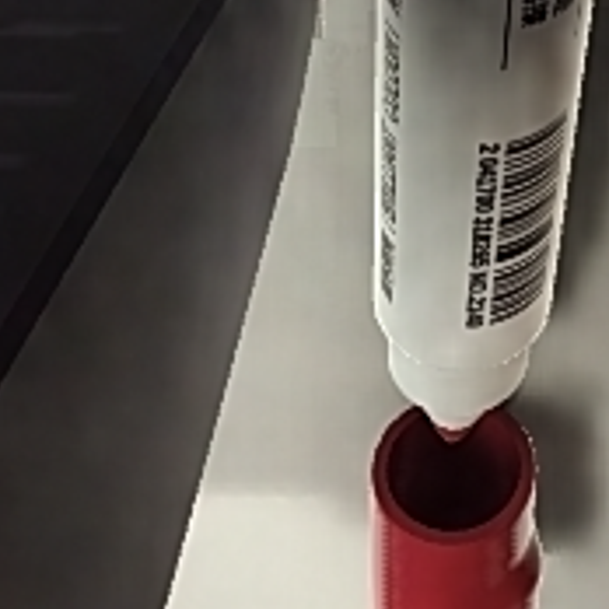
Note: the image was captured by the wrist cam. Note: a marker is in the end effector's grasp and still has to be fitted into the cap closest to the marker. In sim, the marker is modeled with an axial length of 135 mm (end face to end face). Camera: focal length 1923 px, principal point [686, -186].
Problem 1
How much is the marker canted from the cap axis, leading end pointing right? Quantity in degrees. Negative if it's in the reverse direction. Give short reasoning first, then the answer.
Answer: Leading end at [452, 435]
50 mm back along its center line: [478, 97]
If it were straight, that would be at [469, 90]
The difference has a component of 9.5 px right
At about 13.65 px/mm, that's 9.5 / 13.65 = 0.7 mm
Its rear end leans asin(0.7 / 50) = 1° that way, so its leading end points left
So: -1
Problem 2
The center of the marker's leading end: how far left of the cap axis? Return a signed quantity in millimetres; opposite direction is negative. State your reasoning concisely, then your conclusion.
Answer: Leading end at [452, 435], cap at [453, 467]
Gap along the axis ≈ 1.7 mm
Pushed straight in, it lands at [451, 445]
Its miss has a component of 3.2 px left
Scale that way ≈ 10.99 px/mm
Offset = 3.2 / 10.99 = 0.3 mm
So: 0.3
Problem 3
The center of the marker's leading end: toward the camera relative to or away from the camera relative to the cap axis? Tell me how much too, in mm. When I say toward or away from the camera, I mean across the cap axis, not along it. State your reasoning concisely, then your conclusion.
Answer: Leading end at [452, 435], cap at [453, 467]
Gap along the axis ≈ 1.7 mm
Pushed straight in, it lands at [451, 445]
Its miss has a component of 22.2 px away from the camera
Scale that way ≈ 10.14 px/mm
Offset = 22.2 / 10.14 = 2.2 mm
So: away, 2.2 mm
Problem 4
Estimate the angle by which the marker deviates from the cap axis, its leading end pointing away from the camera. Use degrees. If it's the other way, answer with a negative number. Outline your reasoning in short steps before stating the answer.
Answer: If it were straight, the marker would be seen about 29° from end-on
It's seen about 28° from end-on
Its rear end leans 29 - 28 = 1° toward the camera, so its leading end points away from the camera
So: 1
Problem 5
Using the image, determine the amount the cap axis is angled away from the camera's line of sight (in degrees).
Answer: 28 deg
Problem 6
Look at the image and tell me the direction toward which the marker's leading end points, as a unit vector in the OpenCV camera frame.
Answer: [-0.12, 0.72, 0.68]
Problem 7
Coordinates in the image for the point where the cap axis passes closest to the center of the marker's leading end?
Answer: [454, 458]
